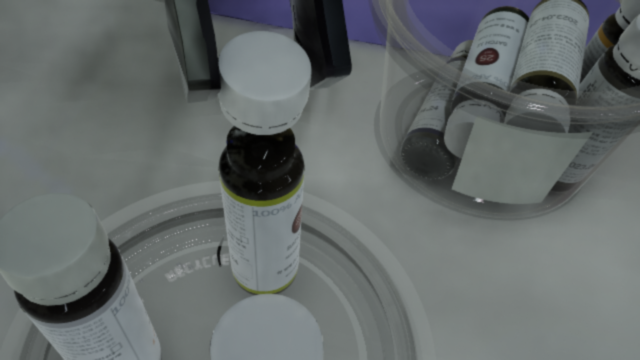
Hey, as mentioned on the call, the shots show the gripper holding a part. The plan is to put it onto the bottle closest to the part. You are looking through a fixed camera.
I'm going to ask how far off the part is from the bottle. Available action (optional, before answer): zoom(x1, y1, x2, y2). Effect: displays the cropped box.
zoom(160, 20, 370, 230)
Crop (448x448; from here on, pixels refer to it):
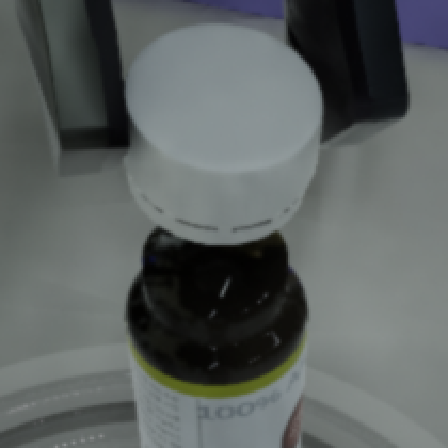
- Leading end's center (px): [217, 173]
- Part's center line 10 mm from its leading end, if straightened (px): [215, 105]
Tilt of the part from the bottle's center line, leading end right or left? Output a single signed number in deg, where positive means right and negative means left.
-4
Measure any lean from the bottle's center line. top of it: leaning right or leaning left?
right
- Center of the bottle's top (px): [215, 256]
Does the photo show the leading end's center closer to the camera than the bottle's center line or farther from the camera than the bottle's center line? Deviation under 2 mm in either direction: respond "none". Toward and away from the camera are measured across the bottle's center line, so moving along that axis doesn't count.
none
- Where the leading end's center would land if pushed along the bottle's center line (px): [219, 254]
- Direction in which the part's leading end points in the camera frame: [-0.15, 0.50, 0.85]
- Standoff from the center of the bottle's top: 13.6 mm
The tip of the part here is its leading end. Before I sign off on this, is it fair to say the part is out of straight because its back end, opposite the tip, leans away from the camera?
No
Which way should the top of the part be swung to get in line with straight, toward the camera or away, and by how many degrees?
Away from the camera, 9°
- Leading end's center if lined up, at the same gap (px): [213, 175]
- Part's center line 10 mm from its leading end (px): [223, 115]
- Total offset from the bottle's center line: 0.6 mm
